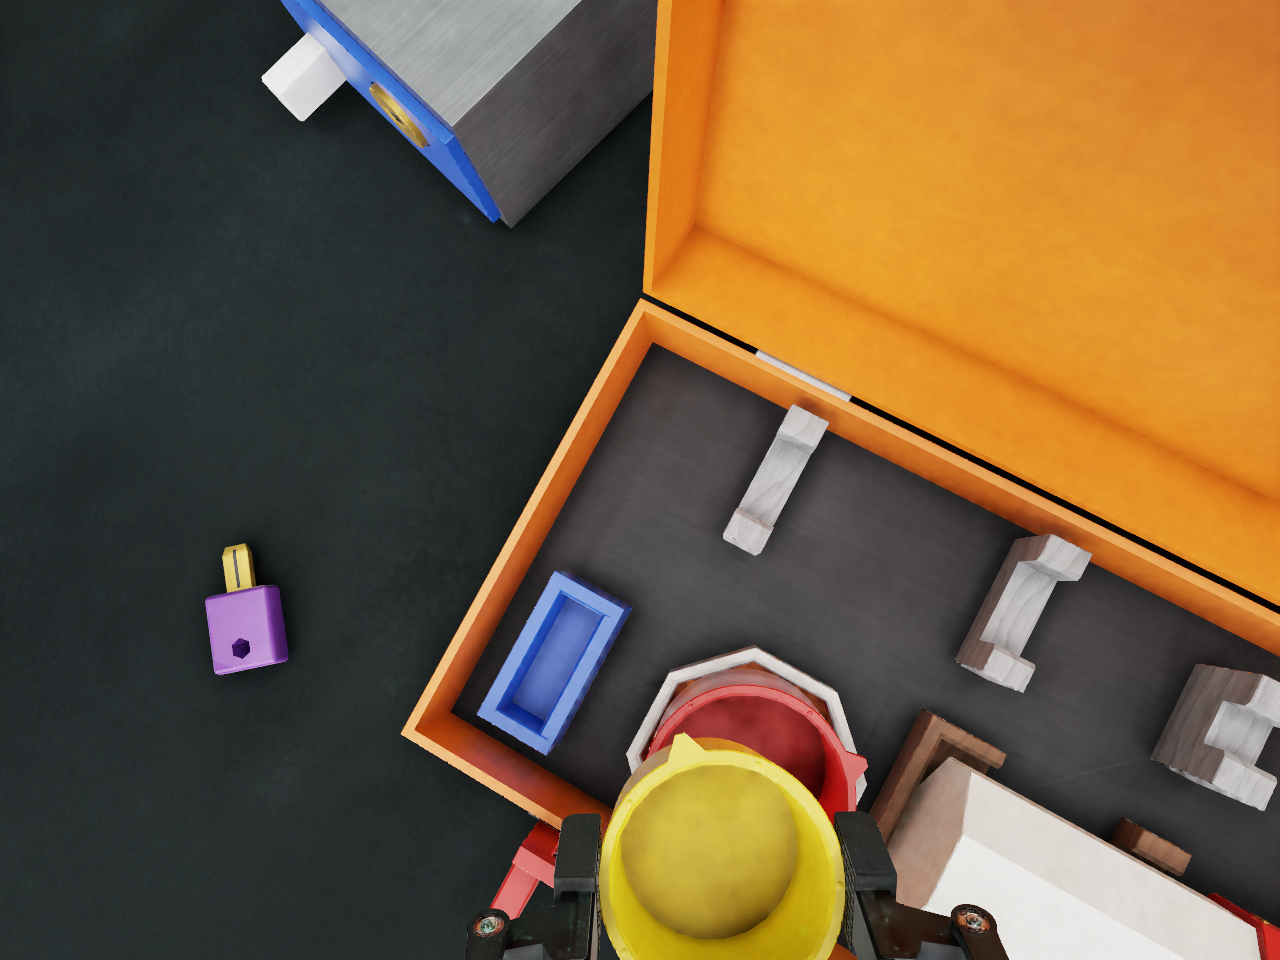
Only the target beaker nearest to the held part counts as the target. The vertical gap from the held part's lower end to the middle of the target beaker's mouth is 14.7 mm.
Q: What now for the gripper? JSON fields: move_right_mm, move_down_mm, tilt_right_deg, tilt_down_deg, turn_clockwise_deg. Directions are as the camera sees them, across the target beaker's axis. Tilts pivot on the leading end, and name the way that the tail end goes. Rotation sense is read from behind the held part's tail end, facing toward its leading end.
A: {"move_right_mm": 10.2, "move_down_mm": -7.4, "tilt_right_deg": -4, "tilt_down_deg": 7, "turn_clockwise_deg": 0}
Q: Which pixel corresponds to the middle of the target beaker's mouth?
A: [747, 794]
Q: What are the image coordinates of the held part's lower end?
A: [707, 840]
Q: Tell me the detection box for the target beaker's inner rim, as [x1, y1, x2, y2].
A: [651, 694, 846, 896]
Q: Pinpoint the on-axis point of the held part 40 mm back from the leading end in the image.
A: [720, 876]
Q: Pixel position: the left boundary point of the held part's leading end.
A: [609, 838]
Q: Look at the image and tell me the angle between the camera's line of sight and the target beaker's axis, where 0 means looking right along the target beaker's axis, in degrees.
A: 14°
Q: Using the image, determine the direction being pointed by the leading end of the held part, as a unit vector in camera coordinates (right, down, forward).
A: [0.02, 0.25, 0.97]
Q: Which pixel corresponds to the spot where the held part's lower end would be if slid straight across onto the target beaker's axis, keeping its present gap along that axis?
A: [749, 809]
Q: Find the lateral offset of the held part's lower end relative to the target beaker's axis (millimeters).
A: 12.6 mm
